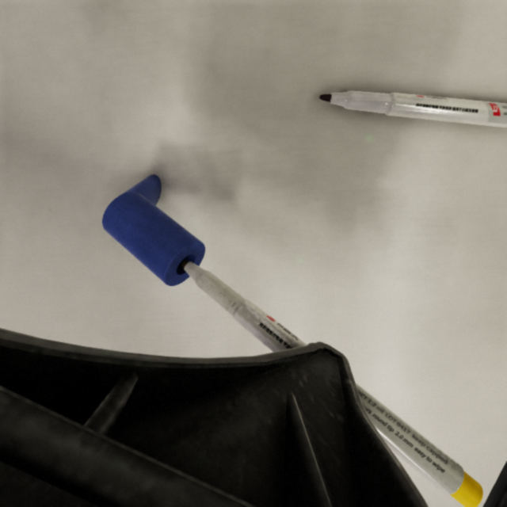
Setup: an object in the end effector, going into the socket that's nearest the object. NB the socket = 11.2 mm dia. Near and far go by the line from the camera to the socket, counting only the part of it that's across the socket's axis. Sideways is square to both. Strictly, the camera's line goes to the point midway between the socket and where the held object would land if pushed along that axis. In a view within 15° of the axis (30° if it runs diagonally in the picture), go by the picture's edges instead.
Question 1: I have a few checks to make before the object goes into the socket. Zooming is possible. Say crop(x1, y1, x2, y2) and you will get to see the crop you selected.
crop(130, 230, 230, 330)
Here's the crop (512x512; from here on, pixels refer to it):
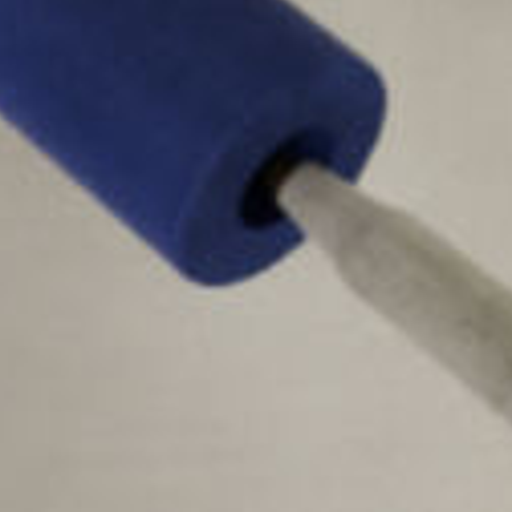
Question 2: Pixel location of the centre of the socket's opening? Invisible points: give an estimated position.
(288, 177)
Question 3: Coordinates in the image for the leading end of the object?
(273, 165)
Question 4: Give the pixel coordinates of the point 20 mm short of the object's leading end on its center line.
(456, 311)
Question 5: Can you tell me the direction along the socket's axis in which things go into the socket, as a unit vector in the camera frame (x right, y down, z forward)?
[-0.76, -0.57, 0.30]
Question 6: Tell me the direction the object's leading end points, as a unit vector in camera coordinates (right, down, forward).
[-0.78, -0.58, 0.22]
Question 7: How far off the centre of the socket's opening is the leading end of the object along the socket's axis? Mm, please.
1.0 mm
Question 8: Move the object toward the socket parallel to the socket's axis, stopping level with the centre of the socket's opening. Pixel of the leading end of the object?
(265, 158)
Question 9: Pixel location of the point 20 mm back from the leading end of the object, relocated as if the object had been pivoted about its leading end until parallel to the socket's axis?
(449, 310)
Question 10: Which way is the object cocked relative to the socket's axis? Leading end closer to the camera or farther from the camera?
Closer
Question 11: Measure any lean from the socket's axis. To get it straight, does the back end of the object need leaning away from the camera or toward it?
Toward the camera
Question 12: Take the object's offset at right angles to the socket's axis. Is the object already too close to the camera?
Yes
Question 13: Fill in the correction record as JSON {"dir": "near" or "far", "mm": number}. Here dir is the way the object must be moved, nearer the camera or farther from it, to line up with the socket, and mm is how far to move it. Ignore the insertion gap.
{"dir": "far", "mm": 5.6}
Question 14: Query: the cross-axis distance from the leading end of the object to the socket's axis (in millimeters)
5.6 mm
